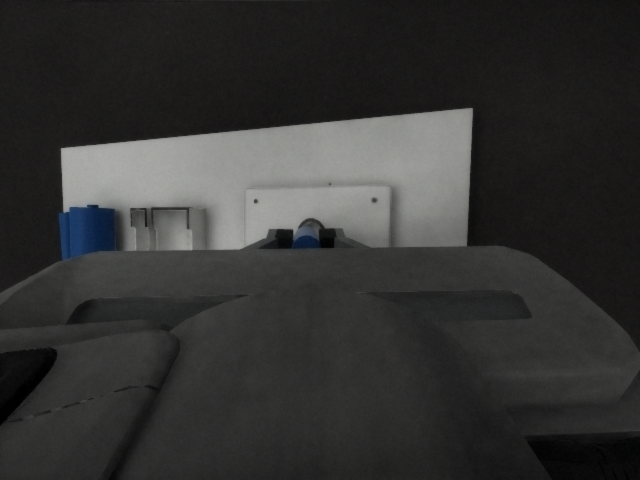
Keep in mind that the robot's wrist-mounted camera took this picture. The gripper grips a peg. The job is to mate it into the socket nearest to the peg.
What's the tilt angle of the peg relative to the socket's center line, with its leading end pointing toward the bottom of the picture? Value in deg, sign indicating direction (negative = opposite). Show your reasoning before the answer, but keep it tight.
Leading end at (306, 237)
30 mm back along its center line: (306, 245)
If it were straight, that would be at (287, 240)
The difference has a component of 7.0 px toward the bottom of the picture
At about 1.68 px/mm, that's 7.0 / 1.68 = 4.2 mm
Its back end leans asin(4.2 / 30) = 8° that way, so its leading end points toward the top of the picture
Answer: -8
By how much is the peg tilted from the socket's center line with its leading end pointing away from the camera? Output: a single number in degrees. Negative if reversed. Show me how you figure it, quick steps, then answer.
Leading end at (306, 237)
30 mm back along its center line: (306, 245)
If it were straight, that would be at (287, 240)
The difference has a component of 16.2 px nearer to the camera
At about 1.54 px/mm, that's 16.2 / 1.54 = 10.5 mm
Its back end leans asin(10.5 / 30) = 20° that way, so its leading end points further from the camera
Answer: 20
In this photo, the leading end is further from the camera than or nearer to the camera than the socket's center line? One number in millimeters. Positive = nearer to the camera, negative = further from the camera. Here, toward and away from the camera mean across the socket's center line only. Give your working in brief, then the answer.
Leading end at (306, 237), socket at (311, 233)
Gap along the axis ≈ 9.7 mm
Pushed straight in, it lands at (310, 236)
Its miss has a component of 0.6 px further from the camera
Scale that way ≈ 1.29 px/mm
Offset = 0.6 / 1.29 = 0.5 mm
Answer: -0.5
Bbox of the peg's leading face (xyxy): [294, 226, 317, 249]
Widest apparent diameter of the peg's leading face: 23 px
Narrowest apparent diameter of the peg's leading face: 23 px
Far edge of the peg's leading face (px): (294, 239)
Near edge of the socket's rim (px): (322, 232)
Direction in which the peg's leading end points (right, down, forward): [-0.05, -0.15, 0.99]
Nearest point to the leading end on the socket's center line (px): (306, 234)
